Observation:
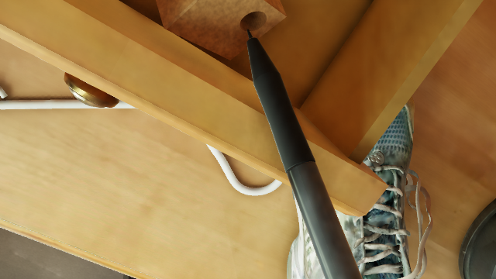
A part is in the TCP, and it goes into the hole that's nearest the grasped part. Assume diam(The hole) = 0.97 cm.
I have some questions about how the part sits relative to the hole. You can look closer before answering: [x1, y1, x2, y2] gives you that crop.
[190, 0, 310, 120]
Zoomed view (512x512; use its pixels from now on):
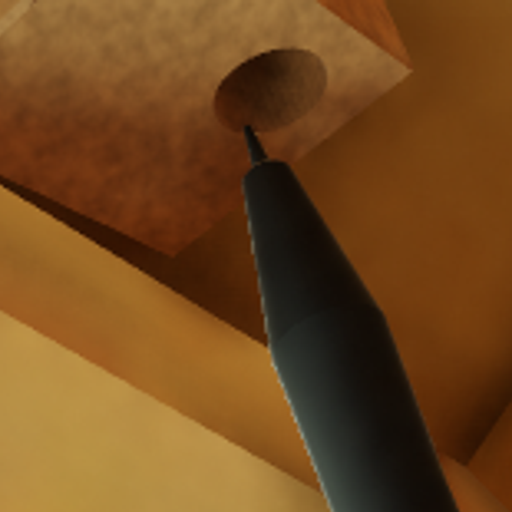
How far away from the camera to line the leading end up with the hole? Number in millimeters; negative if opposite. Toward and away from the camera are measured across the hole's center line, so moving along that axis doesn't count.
+2.3
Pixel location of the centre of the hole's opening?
(270, 92)
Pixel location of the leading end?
(246, 125)
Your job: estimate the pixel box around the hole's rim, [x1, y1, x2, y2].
[213, 48, 328, 133]
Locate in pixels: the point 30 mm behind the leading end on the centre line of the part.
(376, 449)
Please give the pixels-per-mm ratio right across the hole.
12.7
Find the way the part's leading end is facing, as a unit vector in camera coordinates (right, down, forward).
[-0.31, -0.87, 0.38]
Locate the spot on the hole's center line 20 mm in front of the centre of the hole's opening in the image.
(352, 294)
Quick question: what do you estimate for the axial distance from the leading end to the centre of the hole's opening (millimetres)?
3.8 mm
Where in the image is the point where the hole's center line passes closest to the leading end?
(285, 128)
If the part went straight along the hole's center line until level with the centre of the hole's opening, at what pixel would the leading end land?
(231, 88)
